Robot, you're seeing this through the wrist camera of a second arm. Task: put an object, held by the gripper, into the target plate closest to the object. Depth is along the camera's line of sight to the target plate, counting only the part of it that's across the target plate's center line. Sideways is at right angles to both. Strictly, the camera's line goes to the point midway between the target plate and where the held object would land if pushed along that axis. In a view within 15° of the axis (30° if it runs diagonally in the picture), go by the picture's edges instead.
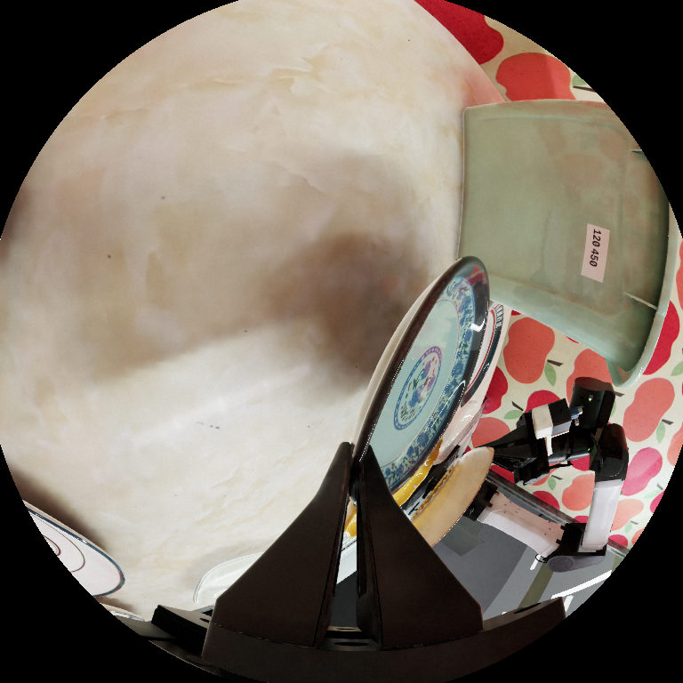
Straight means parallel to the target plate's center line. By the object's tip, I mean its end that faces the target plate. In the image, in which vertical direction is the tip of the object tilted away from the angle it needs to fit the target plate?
Down
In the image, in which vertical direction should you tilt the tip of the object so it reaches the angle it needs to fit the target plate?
Up
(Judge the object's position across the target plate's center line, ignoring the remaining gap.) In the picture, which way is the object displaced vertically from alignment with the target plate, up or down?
Up
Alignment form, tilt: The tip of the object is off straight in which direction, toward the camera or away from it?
The tip is off straight by 9.3° toward the camera.
